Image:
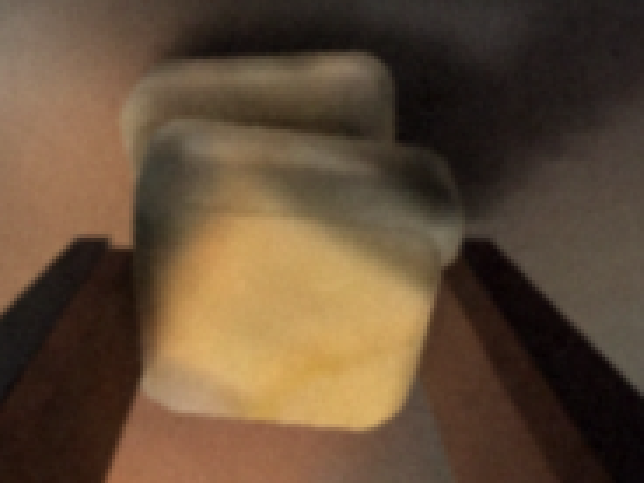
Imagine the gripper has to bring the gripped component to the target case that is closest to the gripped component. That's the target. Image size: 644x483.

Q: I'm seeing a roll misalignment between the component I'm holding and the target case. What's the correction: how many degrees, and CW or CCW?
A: 13° CCW

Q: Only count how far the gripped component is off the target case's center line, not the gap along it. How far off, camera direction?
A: 2.0 mm too close to the camera.

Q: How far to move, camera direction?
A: 2.0 mm away from the camera.

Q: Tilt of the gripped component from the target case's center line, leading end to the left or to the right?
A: Left

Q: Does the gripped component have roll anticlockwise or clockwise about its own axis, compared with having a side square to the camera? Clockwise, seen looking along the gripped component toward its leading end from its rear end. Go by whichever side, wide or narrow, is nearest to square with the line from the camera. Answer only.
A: Clockwise

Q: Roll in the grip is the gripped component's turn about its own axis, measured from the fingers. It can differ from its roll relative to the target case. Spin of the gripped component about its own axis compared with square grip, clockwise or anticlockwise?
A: Clockwise

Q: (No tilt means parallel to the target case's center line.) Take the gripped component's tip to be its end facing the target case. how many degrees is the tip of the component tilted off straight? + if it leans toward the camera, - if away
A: -4°

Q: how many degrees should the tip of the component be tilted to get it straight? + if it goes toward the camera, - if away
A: +4°

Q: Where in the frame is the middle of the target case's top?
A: (254, 226)

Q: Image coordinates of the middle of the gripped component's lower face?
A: (284, 259)

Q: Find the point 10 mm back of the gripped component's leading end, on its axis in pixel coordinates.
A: (284, 312)

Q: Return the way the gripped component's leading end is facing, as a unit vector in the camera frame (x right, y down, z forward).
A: [0.02, -0.68, 0.73]

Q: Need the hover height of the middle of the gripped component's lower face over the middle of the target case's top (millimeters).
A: 7.4 mm

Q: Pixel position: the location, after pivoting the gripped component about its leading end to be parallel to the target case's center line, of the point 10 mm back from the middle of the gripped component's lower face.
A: (269, 312)

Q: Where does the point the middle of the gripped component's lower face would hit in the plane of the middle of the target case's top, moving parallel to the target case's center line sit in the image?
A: (295, 225)

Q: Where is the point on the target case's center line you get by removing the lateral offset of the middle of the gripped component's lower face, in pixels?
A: (242, 260)

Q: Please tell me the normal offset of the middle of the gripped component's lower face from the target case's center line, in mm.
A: 5.3 mm
